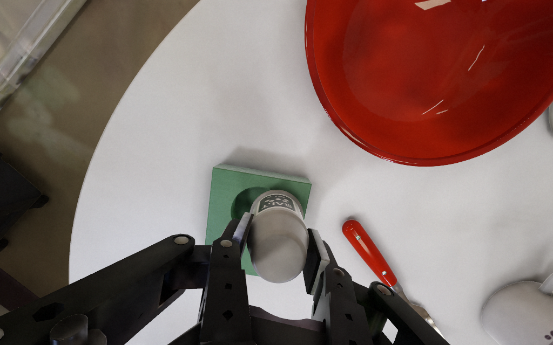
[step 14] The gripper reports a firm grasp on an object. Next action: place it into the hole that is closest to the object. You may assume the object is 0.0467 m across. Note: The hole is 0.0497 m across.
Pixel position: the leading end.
(276, 215)
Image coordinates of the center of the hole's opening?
(258, 213)
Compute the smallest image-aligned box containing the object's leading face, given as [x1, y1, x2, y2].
[250, 189, 302, 240]
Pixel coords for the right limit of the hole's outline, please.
(285, 216)
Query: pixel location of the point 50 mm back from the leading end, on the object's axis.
(277, 240)
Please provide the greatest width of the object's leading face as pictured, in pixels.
53 px
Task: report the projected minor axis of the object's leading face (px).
51 px
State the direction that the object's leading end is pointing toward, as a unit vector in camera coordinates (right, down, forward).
[-0.02, -0.08, 1.00]
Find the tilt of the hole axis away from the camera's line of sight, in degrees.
25 degrees
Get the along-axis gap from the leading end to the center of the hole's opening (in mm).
4.4 mm
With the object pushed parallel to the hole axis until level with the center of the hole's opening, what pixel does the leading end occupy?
(276, 213)
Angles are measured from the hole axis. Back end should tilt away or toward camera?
away
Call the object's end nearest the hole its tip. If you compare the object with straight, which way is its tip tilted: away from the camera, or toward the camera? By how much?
Away from the camera, 7 degrees
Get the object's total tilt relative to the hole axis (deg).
7 degrees
